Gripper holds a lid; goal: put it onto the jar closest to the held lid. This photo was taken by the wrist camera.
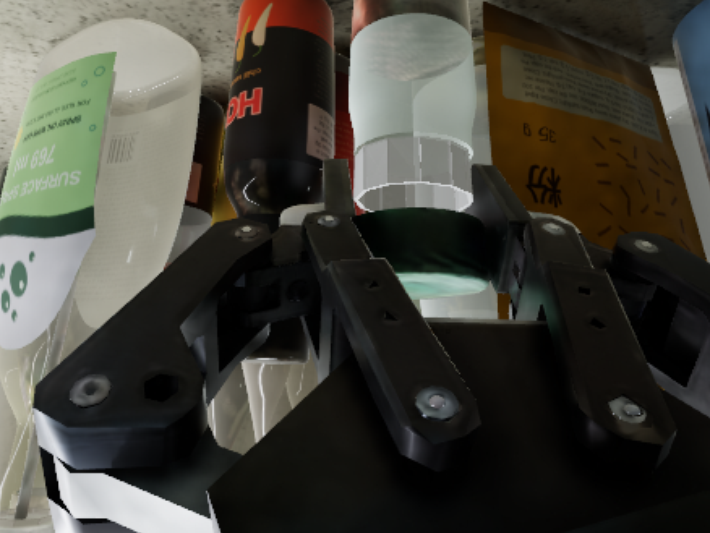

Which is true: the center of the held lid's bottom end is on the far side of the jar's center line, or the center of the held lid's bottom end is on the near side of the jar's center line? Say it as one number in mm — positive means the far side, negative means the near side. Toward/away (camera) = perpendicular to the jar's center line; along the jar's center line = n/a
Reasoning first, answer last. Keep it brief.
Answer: Leading end at (411, 228), jar at (413, 201)
Gap along the axis ≈ 9.2 mm
Pushed straight on, it lands at (410, 198)
Its miss has a component of 3.3 px to the near side
Scale that way ≈ 1.02 px/mm
Offset = 3.3 / 1.02 = 3.2 mm
Answer: -3.2

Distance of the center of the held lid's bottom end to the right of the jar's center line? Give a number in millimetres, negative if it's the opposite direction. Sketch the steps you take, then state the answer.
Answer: Leading end at (411, 228), jar at (413, 201)
Gap along the axis ≈ 9.2 mm
Pushed straight on, it lands at (410, 198)
Its miss has a component of 2.7 px left
Scale that way ≈ 3.34 px/mm
Offset = 2.7 / 3.34 = 0.8 mm
Answer: -0.8

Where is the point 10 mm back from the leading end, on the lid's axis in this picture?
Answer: (413, 262)

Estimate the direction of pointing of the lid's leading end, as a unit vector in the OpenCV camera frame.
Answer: [0.02, -0.90, 0.43]

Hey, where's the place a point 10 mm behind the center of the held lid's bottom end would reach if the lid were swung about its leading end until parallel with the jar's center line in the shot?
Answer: (412, 262)
